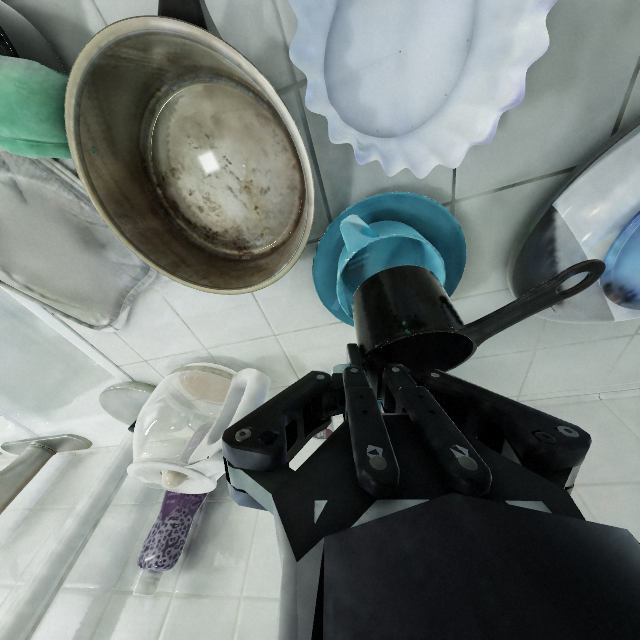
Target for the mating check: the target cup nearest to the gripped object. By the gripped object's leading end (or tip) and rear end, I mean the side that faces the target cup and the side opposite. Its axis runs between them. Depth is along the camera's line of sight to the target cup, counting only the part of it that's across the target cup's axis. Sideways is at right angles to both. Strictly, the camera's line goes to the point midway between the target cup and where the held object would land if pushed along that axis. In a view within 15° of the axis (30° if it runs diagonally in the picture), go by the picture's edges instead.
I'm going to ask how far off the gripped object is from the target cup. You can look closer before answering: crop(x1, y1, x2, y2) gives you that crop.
crop(240, 220, 490, 470)
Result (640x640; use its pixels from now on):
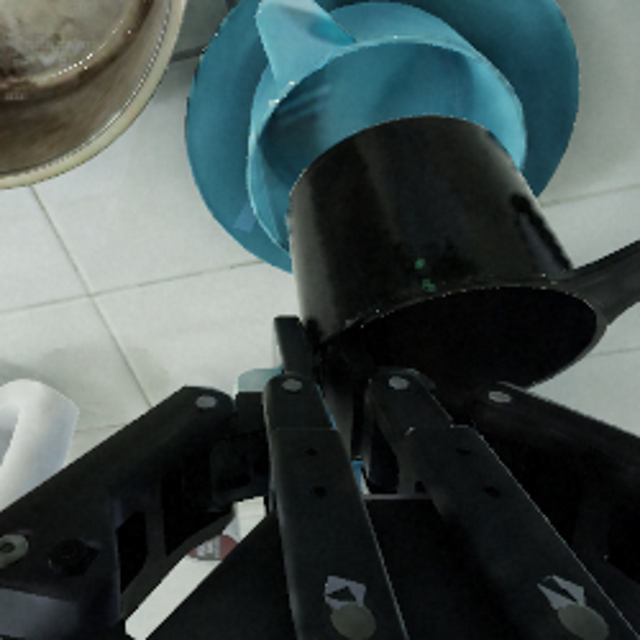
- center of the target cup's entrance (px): (383, 173)
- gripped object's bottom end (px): (392, 194)
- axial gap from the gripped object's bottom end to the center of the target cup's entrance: 14.8 mm
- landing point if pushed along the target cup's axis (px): (383, 170)
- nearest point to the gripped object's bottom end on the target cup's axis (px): (391, 197)

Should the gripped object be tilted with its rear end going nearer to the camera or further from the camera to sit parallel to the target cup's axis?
nearer

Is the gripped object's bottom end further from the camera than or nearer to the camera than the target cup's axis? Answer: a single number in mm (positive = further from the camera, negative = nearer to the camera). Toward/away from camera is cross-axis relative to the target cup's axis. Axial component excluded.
-1.2
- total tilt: 16.2 degrees
